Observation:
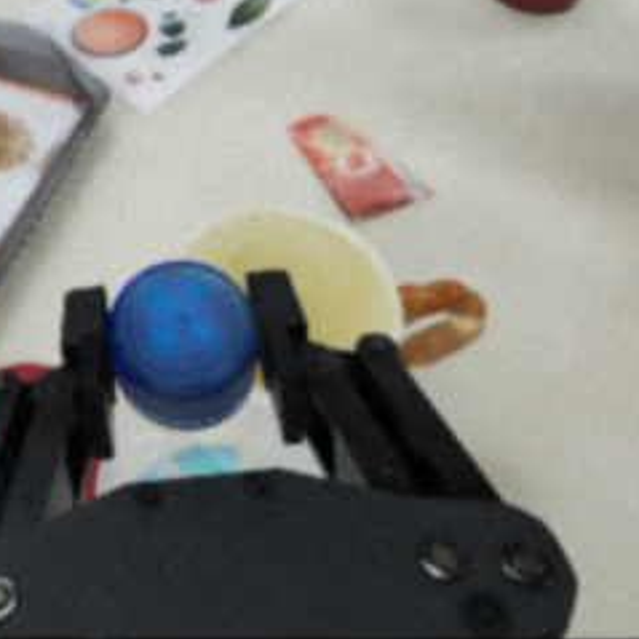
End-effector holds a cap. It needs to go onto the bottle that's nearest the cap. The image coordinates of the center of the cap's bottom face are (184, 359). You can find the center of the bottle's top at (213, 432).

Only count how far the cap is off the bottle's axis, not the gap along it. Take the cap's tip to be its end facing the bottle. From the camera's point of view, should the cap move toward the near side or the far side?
Toward the near side.
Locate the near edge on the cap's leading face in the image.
(187, 432)
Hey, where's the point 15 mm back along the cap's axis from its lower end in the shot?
(181, 326)
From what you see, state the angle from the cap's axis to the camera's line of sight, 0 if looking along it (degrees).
25°
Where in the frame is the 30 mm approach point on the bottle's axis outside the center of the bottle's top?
(211, 374)
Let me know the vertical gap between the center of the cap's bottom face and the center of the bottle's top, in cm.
2.32 cm
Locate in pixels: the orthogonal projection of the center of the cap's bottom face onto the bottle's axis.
(211, 388)
